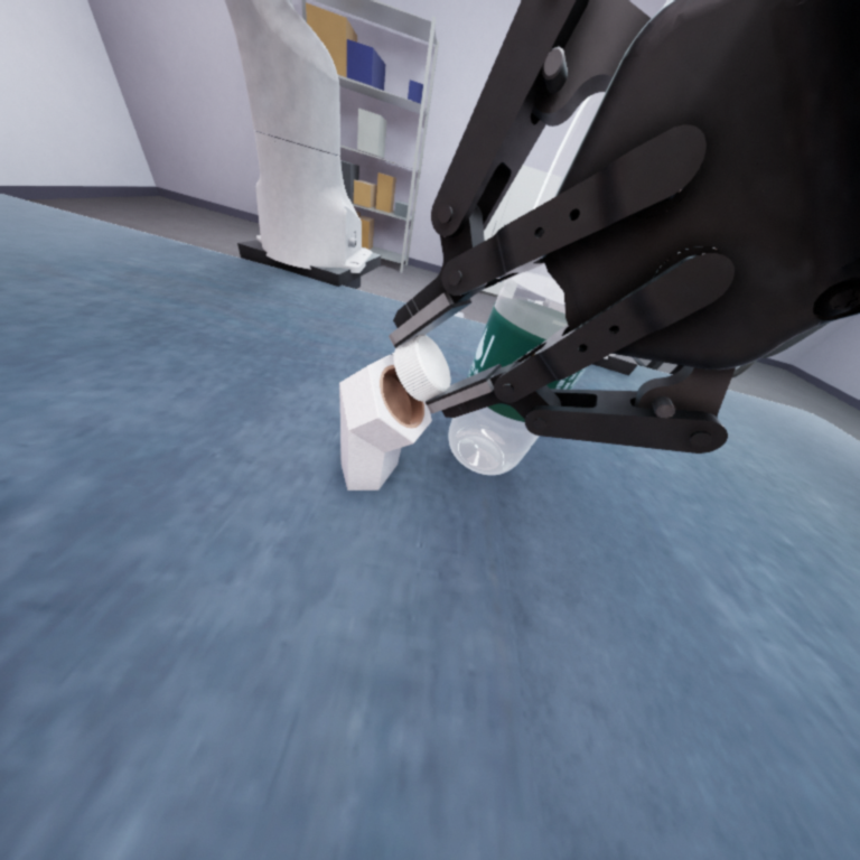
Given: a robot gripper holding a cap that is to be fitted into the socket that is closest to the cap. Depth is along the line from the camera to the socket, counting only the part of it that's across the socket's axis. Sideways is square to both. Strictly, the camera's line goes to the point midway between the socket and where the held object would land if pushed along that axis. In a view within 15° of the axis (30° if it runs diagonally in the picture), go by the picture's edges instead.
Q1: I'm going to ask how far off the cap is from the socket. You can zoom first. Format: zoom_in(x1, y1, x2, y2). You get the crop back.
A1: zoom_in(320, 310, 480, 470)
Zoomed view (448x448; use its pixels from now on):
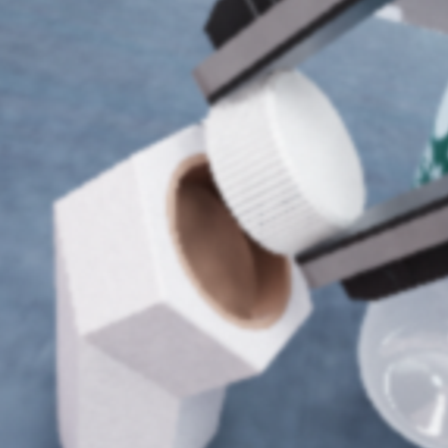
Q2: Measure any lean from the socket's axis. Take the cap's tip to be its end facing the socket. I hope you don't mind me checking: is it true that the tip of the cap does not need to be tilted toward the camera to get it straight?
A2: Yes
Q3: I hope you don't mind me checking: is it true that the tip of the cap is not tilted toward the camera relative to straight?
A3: No
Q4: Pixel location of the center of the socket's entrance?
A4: (234,241)
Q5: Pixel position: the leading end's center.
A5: (261,178)
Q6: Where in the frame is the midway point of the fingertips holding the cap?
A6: (301,157)
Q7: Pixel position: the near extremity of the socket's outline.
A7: (188,266)
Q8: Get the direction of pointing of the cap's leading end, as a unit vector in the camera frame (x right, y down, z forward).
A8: [-0.81, 0.31, 0.49]
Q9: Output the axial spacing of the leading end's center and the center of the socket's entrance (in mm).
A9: 12 mm
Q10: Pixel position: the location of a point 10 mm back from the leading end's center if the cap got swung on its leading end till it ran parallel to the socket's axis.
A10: (303,156)
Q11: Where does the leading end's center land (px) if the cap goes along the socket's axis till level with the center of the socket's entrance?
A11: (214,201)
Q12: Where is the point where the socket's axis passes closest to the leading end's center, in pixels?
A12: (281,220)
